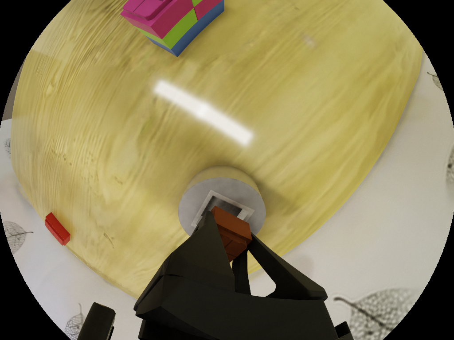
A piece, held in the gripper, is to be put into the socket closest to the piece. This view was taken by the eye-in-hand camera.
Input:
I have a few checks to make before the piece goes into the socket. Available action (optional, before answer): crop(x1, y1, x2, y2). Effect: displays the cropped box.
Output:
crop(180, 180, 280, 280)
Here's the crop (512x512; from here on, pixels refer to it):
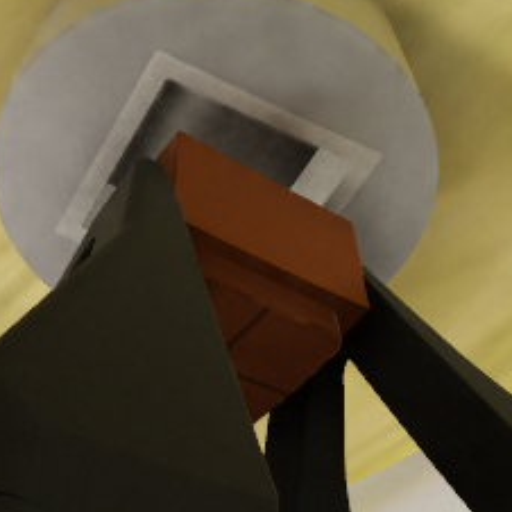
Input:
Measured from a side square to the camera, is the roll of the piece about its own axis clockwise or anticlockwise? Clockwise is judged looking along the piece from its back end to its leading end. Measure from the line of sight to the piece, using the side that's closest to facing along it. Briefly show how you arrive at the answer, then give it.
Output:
Across its leading end, its midline runs from (122, 201) to (292, 286)
Square to the camera, that would run from (109, 244) to (312, 246)
So it's rolled about 33° clockwise
Answer: Clockwise
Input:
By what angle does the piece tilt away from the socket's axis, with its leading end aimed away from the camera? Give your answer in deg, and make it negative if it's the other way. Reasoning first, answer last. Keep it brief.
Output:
Leading end at (210, 247)
10 mm back along its center line: (210, 291)
If it were straight, that would be at (209, 290)
The difference has a component of 0.5 px further from the camera
At about 4.85 px/mm, that's 0.5 / 4.85 = 0.1 mm
Its back end leans asin(0.1 / 10) = 1° that way, so its leading end points nearer to the camera
Answer: -1
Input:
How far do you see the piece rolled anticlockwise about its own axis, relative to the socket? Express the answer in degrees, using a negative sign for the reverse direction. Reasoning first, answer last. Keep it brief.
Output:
Across its leading end, its midline runs from (122, 201) to (292, 286)
Matched to the socket, that would run from (117, 208) to (298, 280)
So it's rolled about 6° clockwise
Answer: -6
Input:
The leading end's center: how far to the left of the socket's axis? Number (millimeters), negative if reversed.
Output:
0.2
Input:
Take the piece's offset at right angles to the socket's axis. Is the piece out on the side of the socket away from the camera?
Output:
Yes
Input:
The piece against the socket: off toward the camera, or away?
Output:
away
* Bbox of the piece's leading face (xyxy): [73, 129, 353, 340]
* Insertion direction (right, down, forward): [-0.01, -0.33, 0.94]
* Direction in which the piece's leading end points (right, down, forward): [-0.03, -0.34, 0.94]
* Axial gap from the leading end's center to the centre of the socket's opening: 7.0 mm
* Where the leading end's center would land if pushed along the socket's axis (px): (211, 219)
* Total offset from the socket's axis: 4.4 mm
